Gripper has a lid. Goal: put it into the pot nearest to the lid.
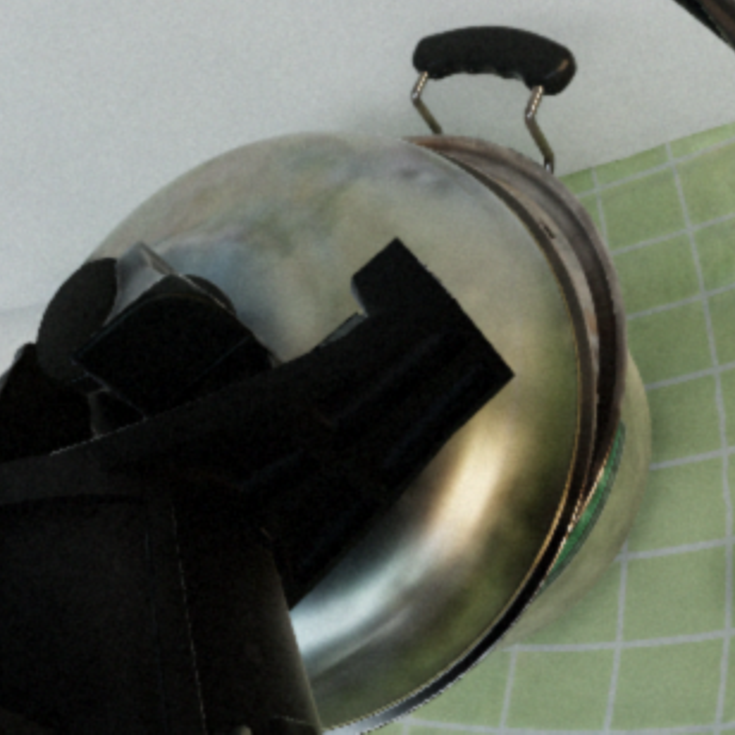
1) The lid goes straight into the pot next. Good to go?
No. Swing the lid's back end 6.8 degrees further from the camera, pivoting on its leading end. Shift the lid 23.3 mm toward the top of the picture and 12.4 mm further from the camera. Then slide it straight in.

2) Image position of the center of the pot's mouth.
[321, 377]

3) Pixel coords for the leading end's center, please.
[253, 414]

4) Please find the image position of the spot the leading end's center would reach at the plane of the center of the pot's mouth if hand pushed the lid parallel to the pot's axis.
[309, 444]
